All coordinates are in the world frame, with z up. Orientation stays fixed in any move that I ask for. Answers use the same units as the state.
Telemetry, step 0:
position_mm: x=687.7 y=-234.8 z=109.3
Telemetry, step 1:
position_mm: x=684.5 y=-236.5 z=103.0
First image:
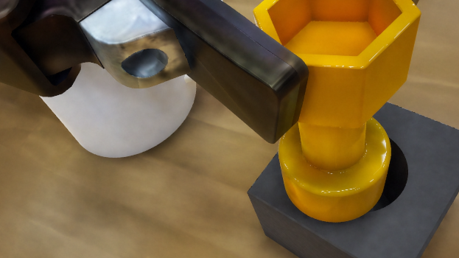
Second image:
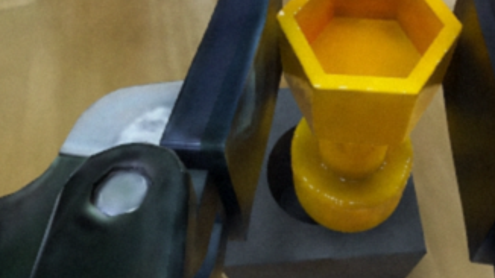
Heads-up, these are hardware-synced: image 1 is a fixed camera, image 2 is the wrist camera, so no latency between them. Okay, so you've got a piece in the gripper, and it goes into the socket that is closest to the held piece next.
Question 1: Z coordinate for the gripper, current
103.0

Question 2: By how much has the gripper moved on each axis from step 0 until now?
x=-3.2 y=-1.7 z=-6.3

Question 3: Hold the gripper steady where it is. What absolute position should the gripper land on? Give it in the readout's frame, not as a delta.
x=684.5 y=-236.5 z=103.0
